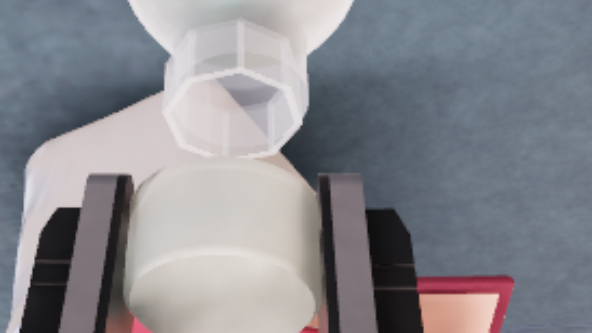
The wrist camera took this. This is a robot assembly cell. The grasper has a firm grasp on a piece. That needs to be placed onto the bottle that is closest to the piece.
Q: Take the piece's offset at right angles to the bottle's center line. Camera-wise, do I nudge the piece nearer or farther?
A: farther

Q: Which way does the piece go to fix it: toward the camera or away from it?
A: Away from the camera, 3.3 mm.

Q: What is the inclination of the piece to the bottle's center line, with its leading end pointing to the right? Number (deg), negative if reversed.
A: 1

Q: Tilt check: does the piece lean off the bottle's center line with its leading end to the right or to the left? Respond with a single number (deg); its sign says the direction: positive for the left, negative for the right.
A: -1

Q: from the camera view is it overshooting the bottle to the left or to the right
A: to the left

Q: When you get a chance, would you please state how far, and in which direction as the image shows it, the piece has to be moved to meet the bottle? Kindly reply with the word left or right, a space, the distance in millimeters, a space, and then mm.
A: right 1.4 mm

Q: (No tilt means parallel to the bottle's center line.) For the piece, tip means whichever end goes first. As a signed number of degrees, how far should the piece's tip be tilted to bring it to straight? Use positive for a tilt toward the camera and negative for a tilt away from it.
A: -2°

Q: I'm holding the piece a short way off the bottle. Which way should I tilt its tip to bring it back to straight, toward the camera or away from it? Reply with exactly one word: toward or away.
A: away

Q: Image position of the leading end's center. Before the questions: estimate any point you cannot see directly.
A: (223, 216)

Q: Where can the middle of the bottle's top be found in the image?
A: (232, 118)

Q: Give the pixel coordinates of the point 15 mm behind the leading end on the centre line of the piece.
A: (221, 295)

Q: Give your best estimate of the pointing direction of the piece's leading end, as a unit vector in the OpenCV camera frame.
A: [0.06, -0.76, 0.65]

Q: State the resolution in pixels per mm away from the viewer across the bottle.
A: 3.7

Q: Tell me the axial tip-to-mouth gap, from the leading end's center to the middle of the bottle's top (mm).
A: 25.8 mm

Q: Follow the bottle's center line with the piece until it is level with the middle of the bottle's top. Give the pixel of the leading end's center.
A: (225, 105)
